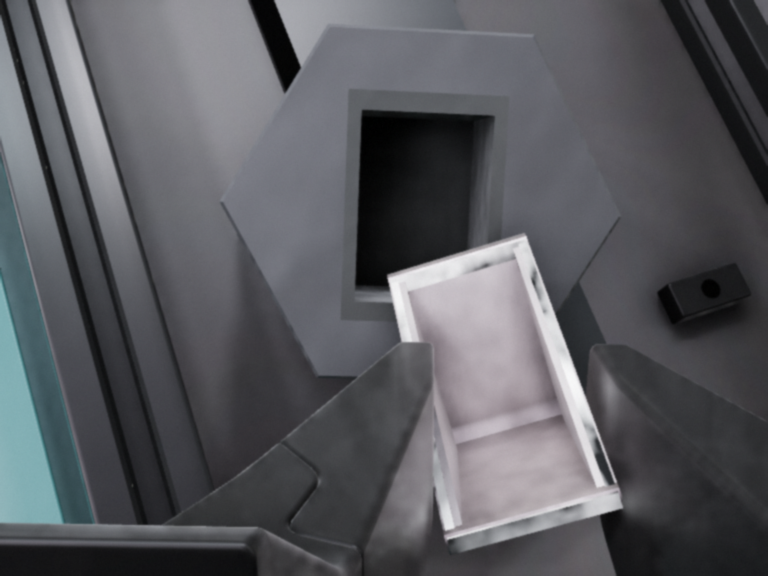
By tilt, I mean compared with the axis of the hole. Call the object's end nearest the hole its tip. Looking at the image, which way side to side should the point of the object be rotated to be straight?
Left
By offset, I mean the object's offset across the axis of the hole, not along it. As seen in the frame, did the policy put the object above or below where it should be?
Below
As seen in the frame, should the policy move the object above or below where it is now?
Above
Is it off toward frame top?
No
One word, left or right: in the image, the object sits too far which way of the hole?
right
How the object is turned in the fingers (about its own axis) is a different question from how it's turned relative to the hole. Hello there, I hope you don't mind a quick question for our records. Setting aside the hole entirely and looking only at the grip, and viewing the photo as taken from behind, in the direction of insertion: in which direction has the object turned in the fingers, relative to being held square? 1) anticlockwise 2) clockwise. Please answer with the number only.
1
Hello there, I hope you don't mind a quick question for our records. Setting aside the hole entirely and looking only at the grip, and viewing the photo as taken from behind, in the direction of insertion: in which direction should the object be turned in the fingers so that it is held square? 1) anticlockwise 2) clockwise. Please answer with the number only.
2
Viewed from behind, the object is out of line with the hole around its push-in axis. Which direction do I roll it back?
Clockwise
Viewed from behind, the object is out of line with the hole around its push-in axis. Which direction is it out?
Counterclockwise
